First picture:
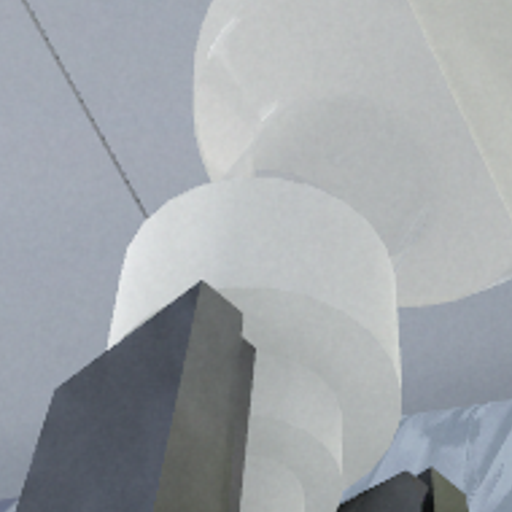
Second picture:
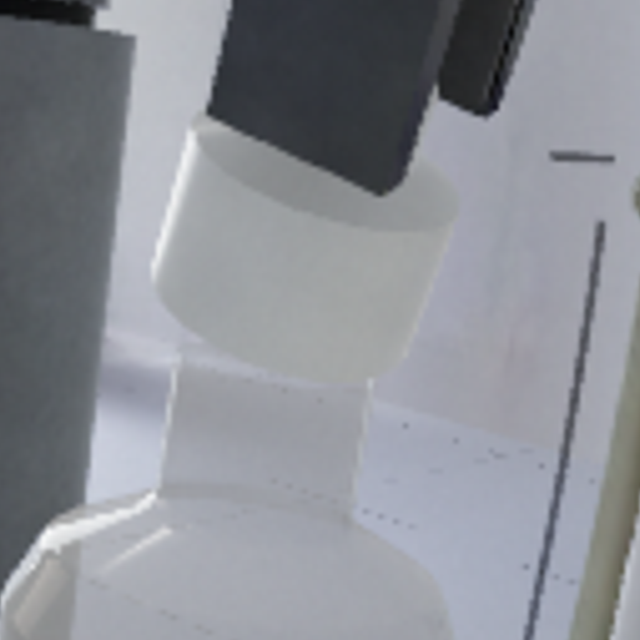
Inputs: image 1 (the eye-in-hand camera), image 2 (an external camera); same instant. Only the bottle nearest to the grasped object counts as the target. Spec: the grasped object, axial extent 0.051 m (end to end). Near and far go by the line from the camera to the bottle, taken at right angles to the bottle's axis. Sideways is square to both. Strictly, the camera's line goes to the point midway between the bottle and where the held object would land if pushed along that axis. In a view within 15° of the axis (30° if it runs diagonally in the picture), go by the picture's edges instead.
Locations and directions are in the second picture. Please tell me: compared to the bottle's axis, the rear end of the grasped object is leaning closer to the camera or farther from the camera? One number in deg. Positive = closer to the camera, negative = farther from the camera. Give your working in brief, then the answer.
If it were straight, the grasped object would be seen about 82° from end-on
It's seen about 64° from end-on
Its rear end leans 82 - 64 = 18° closer to the camera, so its leading end points farther from the camera
Answer: 18
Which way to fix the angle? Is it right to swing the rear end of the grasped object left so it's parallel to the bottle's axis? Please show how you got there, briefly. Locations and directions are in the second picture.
Leading end at (280, 308)
10 mm back along its center line: (308, 212)
If it were straight, that would be at (295, 201)
The difference has a component of 14.0 px right
At about 10.97 px/mm, that's 14.0 / 10.97 = 1.3 mm
Its rear end leans asin(1.3 / 10) = 7° that way, so its leading end points left
Answer: yes
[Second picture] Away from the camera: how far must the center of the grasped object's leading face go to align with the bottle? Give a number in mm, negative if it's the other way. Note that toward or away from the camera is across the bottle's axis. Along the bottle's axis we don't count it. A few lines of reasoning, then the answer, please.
The second picture: leading end at (280, 308), bottle at (253, 503)
The first picture: leading end at (259, 286), bottle at (340, 181)
Let g be the gap along the axis, d the offset away from the second picture's camera, and s the offset to the right in the second picture
s ≈ -0.3 mm
In the second picture it looks 18.2 mm out along the axis: 0.97 g + 0.26 d = 18.2
In the first picture it looks -0.6 mm across the axis (right is positive): -1.0 d - 0.02 s = -0.6
Solving: g = 18.6 mm, d = 0.6 mm
Answer: -0.6
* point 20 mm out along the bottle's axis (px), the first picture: (259, 296)
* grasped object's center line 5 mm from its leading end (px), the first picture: (255, 322)
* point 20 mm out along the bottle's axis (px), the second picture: (285, 295)
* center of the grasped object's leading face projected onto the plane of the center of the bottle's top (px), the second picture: (251, 501)
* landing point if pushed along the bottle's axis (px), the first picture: (334, 180)
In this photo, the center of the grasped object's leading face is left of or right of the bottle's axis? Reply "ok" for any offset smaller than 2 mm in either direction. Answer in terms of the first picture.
ok
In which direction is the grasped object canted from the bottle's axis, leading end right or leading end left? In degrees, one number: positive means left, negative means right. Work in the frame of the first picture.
19
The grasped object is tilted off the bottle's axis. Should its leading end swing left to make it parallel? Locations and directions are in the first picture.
no
